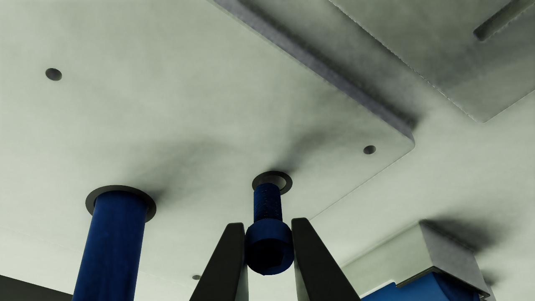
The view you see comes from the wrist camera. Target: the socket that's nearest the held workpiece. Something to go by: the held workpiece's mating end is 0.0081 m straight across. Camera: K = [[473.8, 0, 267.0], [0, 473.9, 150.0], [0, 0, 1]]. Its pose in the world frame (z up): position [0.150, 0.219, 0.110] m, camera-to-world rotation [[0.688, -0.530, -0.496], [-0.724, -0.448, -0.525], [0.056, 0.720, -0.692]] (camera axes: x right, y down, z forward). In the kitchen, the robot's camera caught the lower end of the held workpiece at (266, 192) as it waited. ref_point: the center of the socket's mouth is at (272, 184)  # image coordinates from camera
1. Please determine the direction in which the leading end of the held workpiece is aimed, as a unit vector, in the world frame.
[-0.18, -0.21, -0.96]
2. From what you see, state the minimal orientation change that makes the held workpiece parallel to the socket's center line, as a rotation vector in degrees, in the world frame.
[12, -11, 0]
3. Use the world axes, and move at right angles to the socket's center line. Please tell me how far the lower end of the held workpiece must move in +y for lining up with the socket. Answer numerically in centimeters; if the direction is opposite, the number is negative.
-0.28
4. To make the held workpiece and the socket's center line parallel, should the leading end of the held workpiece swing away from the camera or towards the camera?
towards
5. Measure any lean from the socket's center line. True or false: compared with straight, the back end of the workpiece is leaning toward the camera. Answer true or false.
true
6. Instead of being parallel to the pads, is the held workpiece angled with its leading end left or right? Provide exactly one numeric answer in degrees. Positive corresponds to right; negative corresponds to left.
1
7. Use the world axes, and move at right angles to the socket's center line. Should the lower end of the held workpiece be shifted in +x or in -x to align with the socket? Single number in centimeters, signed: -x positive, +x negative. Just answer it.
0.01
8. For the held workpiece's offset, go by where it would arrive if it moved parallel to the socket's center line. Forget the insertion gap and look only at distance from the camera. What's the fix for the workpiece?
Move it away from the camera.
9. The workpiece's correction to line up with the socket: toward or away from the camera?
Away
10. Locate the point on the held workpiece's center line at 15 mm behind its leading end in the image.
(268, 223)
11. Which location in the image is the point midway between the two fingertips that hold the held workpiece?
(267, 232)
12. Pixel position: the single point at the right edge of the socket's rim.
(286, 183)
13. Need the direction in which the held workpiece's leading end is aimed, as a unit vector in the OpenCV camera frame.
[-0.03, -0.50, 0.87]
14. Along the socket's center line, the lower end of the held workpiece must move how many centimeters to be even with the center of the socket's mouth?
0.48 cm
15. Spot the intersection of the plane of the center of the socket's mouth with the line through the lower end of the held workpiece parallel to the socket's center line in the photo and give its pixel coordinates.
(266, 180)
